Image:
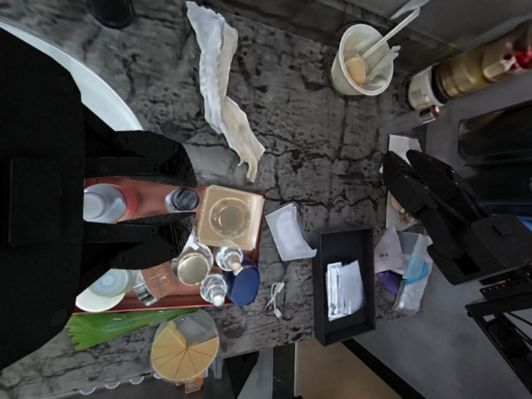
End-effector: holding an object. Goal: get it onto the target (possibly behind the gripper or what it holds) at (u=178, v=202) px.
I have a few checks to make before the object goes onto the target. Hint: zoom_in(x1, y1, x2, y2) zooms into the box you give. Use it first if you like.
zoom_in(140, 170, 240, 270)
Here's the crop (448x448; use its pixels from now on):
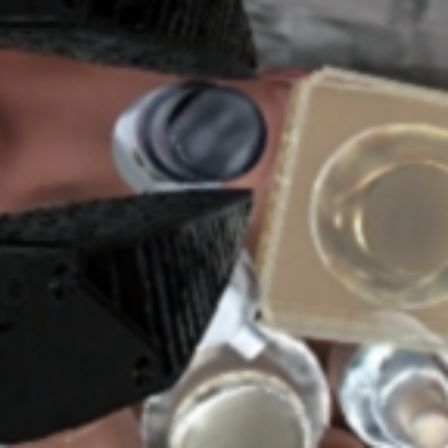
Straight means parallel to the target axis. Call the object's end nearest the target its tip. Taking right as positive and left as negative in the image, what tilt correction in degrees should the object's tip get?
9°
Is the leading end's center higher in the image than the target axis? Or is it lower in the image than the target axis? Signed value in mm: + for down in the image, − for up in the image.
-3.7
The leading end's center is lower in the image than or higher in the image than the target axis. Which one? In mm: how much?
3.7 mm higher
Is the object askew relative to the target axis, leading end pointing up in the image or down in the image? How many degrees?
1 degree up
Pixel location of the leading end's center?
x=186, y=131
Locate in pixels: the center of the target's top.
x=173, y=148
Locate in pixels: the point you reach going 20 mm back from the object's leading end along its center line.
x=204, y=133
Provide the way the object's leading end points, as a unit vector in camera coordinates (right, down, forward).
[-0.50, -0.02, 0.87]
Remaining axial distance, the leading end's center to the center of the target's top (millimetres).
Can't tell exactly when looking along the axis: roughly 1 to 25 mm. A look from the side would settle it.
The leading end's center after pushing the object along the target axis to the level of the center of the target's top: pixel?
x=186, y=131
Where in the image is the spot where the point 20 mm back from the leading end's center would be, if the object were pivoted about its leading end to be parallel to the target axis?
x=186, y=132
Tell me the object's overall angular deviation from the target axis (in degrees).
9
